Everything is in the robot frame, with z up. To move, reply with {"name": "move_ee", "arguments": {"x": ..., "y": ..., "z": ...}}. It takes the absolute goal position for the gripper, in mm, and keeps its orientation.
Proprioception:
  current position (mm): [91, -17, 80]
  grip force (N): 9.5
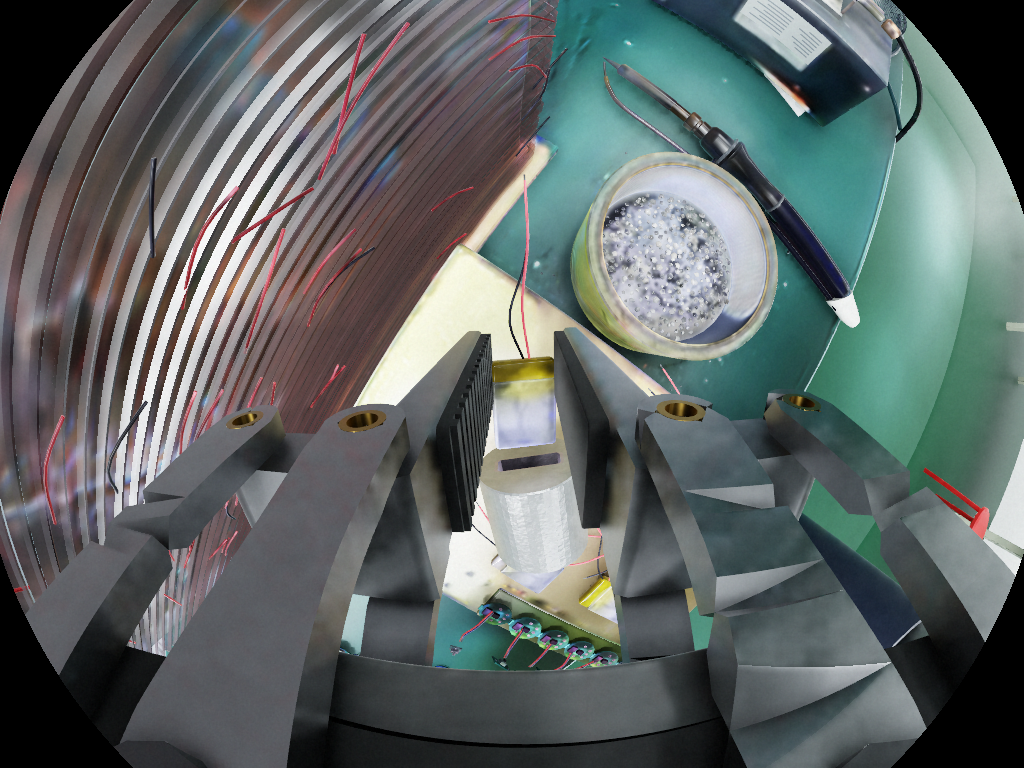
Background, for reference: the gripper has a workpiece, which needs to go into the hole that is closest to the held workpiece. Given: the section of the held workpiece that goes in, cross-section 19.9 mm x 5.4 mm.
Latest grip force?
9.5 N

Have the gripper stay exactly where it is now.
{"name": "move_ee", "arguments": {"x": 91, "y": -17, "z": 80}}
